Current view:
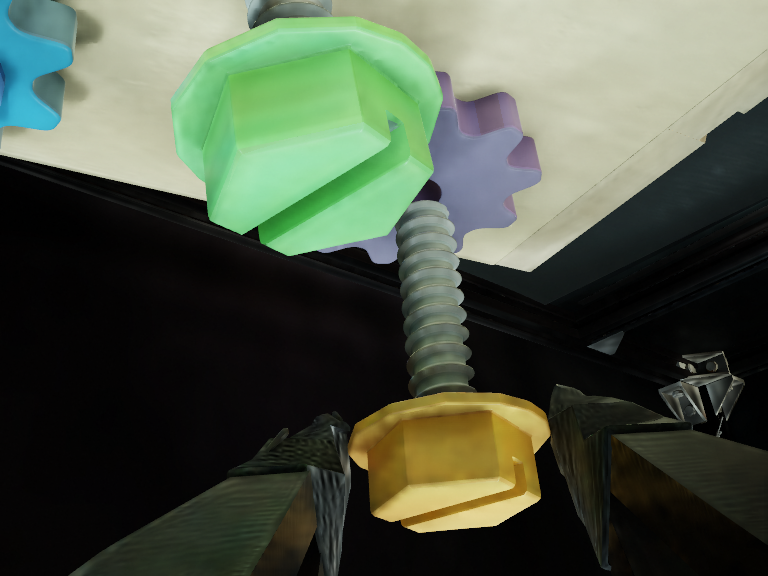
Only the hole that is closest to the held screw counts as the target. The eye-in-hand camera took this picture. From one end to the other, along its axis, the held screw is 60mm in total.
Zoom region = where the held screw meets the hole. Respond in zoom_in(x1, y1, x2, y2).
zoom_in(330, 90, 630, 390)
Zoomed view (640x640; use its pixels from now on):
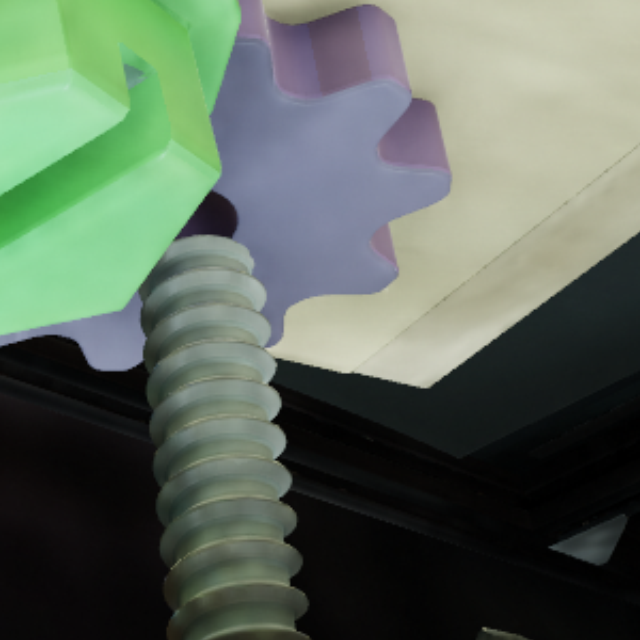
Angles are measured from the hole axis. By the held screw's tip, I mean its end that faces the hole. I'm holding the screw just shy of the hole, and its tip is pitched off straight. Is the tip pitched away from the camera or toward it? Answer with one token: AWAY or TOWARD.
AWAY
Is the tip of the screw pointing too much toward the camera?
No
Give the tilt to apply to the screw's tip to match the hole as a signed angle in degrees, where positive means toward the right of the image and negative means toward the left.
-2°
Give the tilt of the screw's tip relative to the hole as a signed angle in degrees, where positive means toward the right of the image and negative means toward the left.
+2°
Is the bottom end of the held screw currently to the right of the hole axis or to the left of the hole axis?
right
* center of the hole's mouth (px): (168, 229)
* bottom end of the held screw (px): (195, 267)
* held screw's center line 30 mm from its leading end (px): (225, 547)
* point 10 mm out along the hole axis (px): (180, 317)
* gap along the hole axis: 4.9 mm
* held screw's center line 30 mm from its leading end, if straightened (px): (237, 559)
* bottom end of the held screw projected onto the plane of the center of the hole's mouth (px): (188, 224)
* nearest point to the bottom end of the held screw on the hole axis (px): (174, 271)
